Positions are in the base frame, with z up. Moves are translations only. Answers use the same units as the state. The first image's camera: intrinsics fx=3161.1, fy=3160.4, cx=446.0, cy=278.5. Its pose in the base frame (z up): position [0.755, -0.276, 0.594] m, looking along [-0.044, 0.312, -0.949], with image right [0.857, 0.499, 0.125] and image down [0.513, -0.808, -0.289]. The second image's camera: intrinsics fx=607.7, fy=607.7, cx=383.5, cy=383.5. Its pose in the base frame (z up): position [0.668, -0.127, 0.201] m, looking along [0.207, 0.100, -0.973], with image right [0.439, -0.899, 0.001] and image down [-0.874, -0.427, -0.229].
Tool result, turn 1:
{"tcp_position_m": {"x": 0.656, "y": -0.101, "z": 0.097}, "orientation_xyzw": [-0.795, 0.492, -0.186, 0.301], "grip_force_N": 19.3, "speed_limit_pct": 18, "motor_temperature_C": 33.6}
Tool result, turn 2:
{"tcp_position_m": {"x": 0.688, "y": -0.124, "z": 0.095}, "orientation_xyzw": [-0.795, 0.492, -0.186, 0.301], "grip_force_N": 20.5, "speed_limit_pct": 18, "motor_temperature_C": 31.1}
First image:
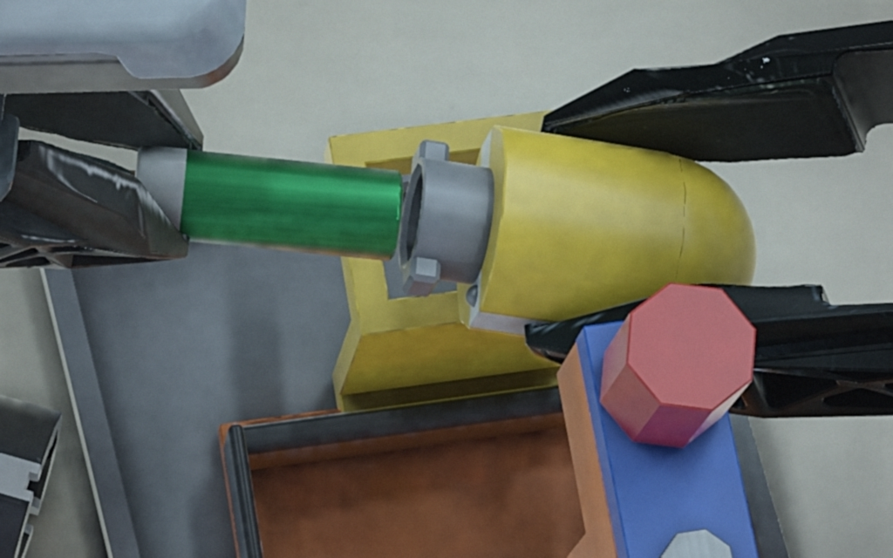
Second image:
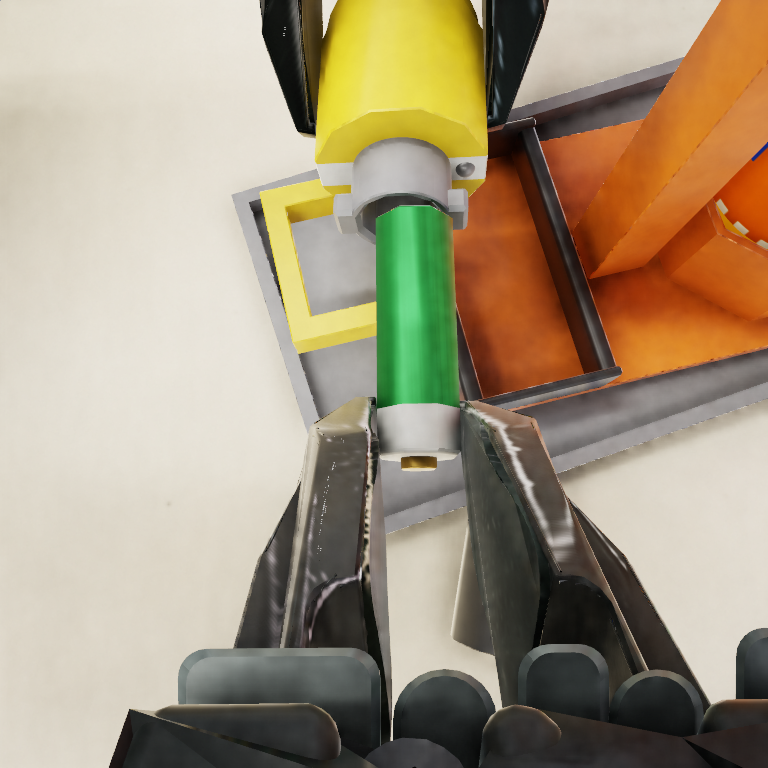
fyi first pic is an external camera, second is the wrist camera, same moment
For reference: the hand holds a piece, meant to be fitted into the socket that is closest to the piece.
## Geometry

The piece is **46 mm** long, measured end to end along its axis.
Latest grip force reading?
20.5 N
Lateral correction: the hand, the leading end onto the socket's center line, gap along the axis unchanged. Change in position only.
{"x": -0.001, "y": 0.002, "z": -0.005}
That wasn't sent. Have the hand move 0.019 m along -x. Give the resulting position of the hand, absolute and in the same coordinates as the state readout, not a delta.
{"x": 0.669, "y": -0.124, "z": 0.095}
